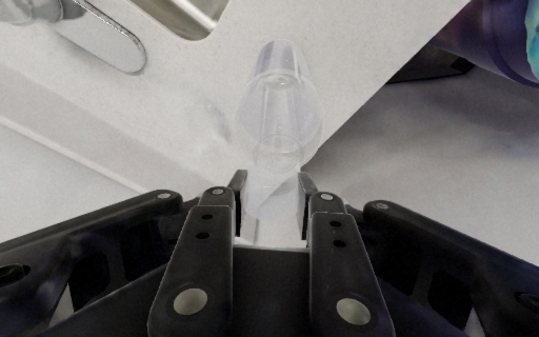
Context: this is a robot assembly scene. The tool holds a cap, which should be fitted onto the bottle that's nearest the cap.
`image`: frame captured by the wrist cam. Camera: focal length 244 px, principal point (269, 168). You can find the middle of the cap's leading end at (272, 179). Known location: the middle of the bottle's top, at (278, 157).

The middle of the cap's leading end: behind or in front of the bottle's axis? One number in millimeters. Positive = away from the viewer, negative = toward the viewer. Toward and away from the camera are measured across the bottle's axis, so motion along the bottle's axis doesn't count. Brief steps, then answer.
Leading end at (272, 179), bottle at (278, 157)
Gap along the axis ≈ 23.5 mm
Pushed straight on, it lands at (273, 156)
Its miss has a component of 0.6 px toward the viewer
Scale that way ≈ 1.35 px/mm
Offset = 0.6 / 1.35 = 0.4 mm
Final answer: -0.4
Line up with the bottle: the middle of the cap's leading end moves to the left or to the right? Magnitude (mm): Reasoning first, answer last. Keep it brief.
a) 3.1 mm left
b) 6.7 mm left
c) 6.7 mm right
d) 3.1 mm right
Leading end at (272, 179), bottle at (278, 157)
Gap along the axis ≈ 23.5 mm
Pushed straight on, it lands at (273, 156)
Its miss has a component of 5.0 px to the left
Scale that way ≈ 1.59 px/mm
Offset = 5.0 / 1.59 = 3.1 mm
Final answer: d
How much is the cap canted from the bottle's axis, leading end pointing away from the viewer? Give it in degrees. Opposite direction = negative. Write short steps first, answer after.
If it were straight, the cap would be seen about 37° from end-on
It's seen about 48° from end-on
Its tail end leans 48 - 37 = 11° away from the viewer, so its leading end points toward the viewer
Final answer: -11
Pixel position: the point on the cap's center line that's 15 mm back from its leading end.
(271, 201)
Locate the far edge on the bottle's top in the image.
(277, 178)
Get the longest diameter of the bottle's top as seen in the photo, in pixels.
53 px
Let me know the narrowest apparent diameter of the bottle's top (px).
44 px
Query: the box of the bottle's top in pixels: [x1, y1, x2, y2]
[252, 134, 304, 178]
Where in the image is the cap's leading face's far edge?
(271, 196)
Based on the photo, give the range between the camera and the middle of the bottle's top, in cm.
15.4 cm
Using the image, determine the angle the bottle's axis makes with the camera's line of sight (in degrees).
32°
